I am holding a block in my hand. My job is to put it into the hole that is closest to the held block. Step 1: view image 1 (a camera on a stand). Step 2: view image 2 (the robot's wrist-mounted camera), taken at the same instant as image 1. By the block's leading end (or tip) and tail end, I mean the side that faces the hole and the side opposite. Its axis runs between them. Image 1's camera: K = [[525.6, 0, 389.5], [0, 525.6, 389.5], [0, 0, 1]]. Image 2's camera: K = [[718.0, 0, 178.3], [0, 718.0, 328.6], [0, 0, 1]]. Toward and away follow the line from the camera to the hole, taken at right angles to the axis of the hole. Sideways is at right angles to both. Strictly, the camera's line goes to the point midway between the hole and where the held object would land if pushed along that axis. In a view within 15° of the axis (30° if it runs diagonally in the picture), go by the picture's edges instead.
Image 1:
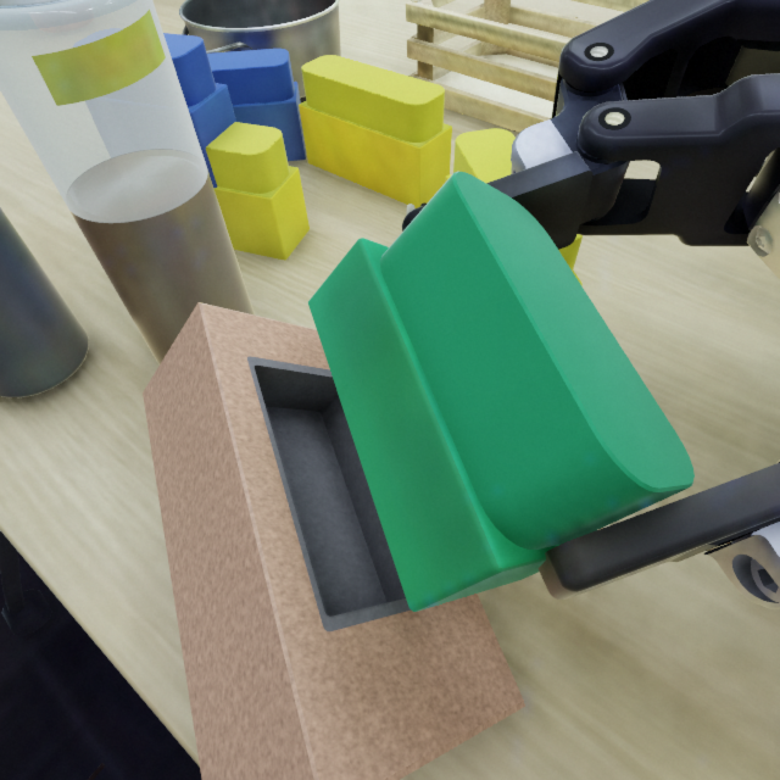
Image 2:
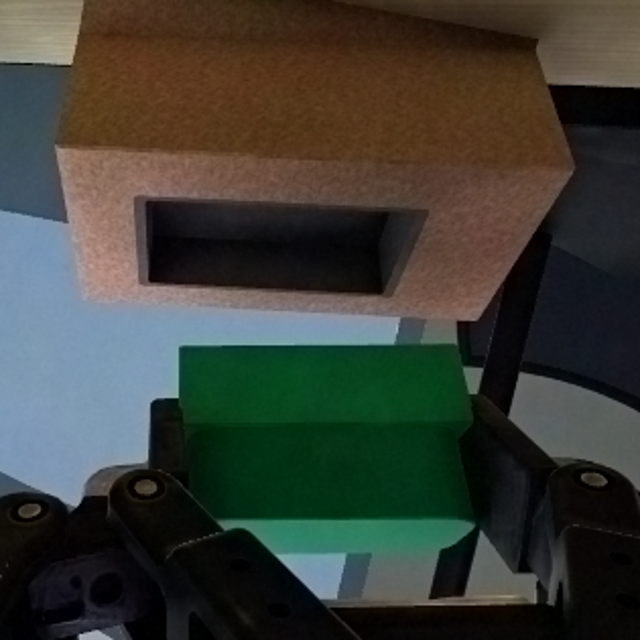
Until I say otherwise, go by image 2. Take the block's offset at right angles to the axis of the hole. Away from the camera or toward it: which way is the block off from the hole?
away
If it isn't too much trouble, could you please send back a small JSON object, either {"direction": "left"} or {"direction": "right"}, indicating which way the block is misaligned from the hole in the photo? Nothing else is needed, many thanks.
{"direction": "right"}
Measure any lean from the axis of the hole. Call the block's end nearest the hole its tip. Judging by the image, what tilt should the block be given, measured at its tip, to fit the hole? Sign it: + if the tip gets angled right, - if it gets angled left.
3°
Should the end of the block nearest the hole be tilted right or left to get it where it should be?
right
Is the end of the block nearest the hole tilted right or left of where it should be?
left
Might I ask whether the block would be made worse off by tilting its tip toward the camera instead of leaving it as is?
Yes
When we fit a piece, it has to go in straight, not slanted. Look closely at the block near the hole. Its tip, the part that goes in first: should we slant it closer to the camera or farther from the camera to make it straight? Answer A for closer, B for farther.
B
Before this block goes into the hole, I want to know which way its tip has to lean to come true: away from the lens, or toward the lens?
Away from the lens
